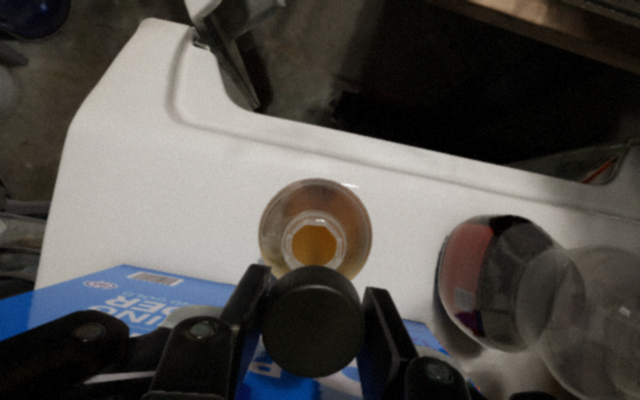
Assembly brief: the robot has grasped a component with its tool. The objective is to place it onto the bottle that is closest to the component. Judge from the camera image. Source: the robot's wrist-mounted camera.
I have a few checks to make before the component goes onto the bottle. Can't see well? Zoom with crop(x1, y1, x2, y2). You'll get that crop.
crop(180, 170, 400, 390)
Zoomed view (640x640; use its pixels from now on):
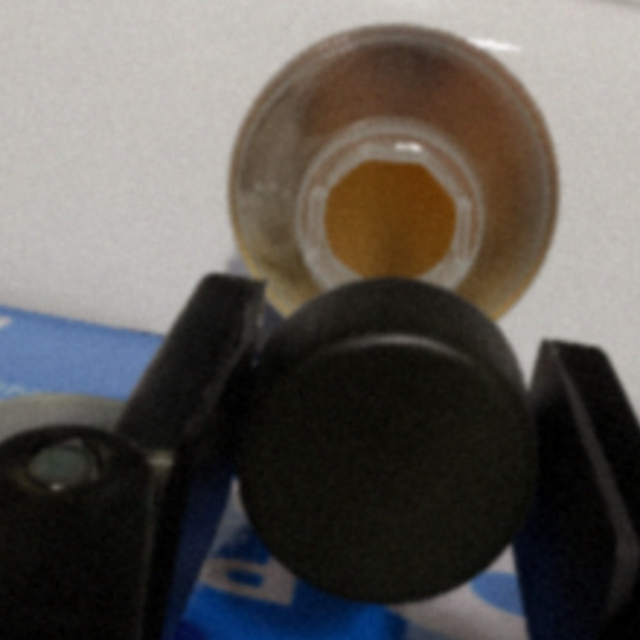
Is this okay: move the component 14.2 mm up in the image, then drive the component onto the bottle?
No. Swing the component's tail end 10 degrees up in the image, pivoting on its leading end. Then make that move, and slide it straight on.
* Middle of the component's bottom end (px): [387, 409]
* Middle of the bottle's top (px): [388, 233]
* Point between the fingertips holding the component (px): [392, 384]
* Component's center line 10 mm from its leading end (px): [387, 457]
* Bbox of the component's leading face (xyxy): [248, 276, 526, 536]
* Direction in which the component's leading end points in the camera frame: [-0.01, -0.17, 0.99]
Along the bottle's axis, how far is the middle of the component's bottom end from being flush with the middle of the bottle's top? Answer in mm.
Hard to tell from nearly end-on: probably 33 to 49 mm. A look from the side would settle it.
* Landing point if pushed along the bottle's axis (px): [393, 334]
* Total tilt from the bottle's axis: 10 degrees
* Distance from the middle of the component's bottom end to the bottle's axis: 14.3 mm
